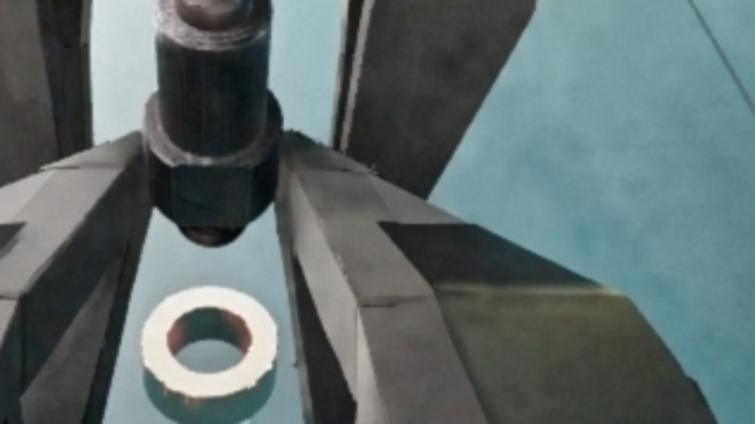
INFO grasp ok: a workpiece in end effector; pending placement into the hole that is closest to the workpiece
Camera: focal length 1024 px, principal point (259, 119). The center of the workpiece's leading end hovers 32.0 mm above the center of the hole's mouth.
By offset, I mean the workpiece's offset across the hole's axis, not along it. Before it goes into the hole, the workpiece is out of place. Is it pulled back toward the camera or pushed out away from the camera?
Pulled back

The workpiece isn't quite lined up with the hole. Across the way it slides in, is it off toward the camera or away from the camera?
toward

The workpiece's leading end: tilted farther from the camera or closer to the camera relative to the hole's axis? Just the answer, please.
Farther

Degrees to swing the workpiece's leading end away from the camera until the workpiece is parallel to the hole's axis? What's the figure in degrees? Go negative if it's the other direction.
-11.1

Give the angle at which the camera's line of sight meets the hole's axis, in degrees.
38.3 degrees

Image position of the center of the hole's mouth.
(209, 338)

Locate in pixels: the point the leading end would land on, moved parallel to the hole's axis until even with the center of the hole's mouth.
(211, 345)

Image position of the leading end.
(211, 221)

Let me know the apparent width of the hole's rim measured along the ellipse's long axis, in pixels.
84 px

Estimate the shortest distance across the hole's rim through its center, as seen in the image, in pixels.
67 px

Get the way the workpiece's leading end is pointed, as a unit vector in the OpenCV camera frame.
[-0.04, 0.63, 0.77]
